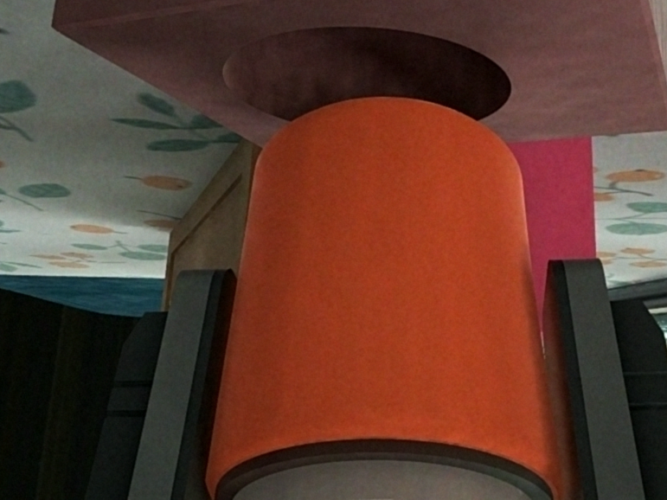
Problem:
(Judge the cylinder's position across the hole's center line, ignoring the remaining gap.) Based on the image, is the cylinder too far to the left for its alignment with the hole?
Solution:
No
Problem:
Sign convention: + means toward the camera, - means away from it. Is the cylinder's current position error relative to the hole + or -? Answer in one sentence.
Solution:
The error is -.
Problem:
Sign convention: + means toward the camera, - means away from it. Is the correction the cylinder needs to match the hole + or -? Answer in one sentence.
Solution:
The correction is +.
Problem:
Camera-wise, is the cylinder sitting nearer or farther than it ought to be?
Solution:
farther
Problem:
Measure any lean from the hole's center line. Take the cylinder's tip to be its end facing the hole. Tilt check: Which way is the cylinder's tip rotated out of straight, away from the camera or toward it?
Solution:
The tip is rotated 23° away from the camera.
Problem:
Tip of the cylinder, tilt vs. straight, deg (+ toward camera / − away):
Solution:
-23°
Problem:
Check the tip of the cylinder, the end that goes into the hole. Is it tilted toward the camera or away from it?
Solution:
Away from it
